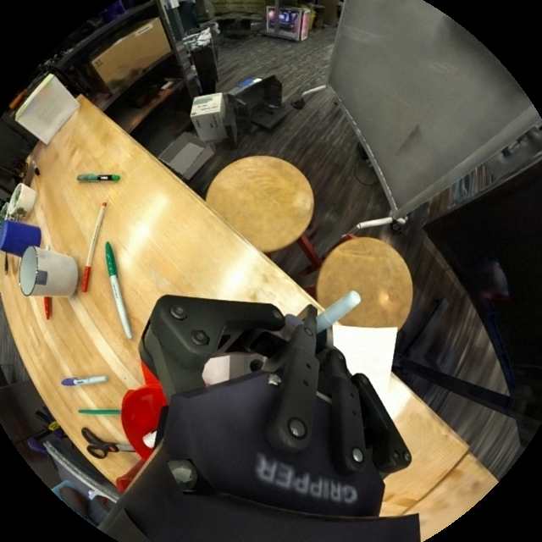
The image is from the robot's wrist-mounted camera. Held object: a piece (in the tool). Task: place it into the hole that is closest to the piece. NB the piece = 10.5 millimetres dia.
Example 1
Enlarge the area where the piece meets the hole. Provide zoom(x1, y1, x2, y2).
zoom(220, 320, 320, 420)
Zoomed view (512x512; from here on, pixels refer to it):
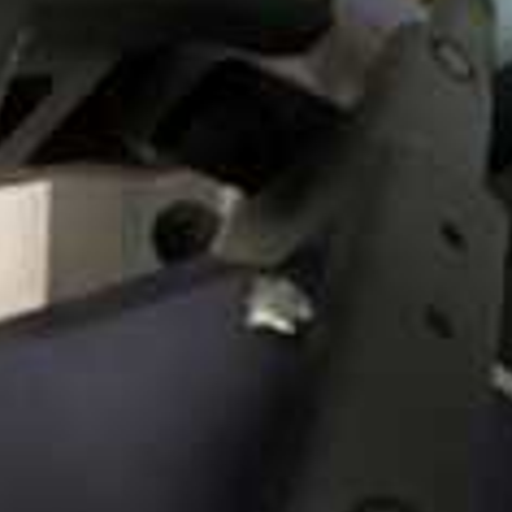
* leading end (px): [224, 211]
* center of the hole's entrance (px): [190, 239]
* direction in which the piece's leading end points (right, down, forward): [-0.48, 0.61, 0.63]
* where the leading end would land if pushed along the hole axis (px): [177, 236]
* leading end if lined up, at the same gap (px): [238, 214]

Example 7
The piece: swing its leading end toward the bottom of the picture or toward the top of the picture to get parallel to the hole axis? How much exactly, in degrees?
Unclear from this view: somewhere between 19° up and 18° down. I'd look again from closer, or from another side.

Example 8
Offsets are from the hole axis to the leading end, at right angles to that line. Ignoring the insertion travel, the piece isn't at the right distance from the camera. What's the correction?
Move it farther from the camera.

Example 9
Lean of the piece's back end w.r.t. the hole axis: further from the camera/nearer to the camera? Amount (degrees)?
Can't tell exactly from this view: somewhere between 31° nearer and 6° further. A closer look or another angle would help.
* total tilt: 2°
